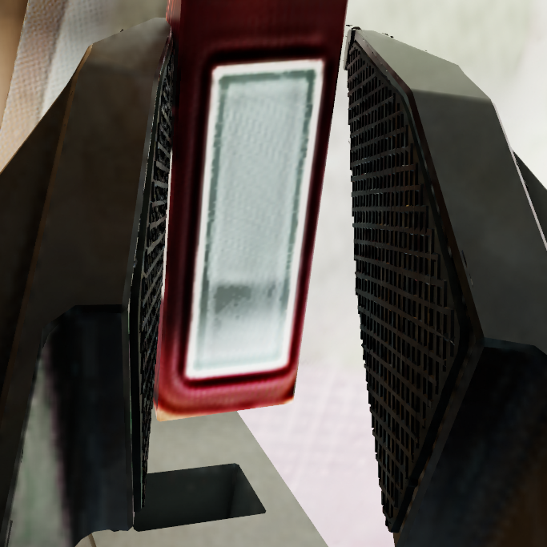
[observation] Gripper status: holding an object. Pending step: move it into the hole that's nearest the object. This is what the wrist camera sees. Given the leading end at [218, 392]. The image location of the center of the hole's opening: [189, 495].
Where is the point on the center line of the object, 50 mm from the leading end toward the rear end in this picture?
[244, 58]

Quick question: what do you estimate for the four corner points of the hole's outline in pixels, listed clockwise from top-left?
[112, 477], [237, 462], [268, 513], [135, 532]

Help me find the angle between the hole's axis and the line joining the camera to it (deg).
52.0°

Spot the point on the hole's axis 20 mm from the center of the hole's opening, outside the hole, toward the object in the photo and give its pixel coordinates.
[210, 366]

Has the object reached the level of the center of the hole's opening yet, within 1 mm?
No

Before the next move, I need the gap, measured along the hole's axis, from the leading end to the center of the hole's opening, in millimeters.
15 mm

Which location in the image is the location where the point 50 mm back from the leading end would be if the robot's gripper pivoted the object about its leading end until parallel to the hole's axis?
[276, 41]

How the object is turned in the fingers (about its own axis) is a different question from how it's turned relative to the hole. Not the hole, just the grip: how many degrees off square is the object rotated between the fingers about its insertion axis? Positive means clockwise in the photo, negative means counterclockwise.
-12.9°

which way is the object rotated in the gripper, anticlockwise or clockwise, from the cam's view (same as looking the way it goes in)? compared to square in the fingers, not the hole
anticlockwise

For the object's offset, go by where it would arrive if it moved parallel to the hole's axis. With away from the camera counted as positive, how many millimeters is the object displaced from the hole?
3 mm

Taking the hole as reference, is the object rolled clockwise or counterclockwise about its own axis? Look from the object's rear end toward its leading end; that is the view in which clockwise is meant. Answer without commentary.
Clockwise

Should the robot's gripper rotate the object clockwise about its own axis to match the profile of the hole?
No

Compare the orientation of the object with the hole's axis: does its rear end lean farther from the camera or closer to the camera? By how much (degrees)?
Closer, 10.8°

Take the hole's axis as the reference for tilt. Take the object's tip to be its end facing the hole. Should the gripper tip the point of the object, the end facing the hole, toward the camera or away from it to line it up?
Toward the camera

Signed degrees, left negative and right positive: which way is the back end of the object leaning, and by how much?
-3.9°

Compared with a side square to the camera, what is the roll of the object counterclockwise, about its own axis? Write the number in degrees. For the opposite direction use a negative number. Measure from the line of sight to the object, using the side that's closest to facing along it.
15.9
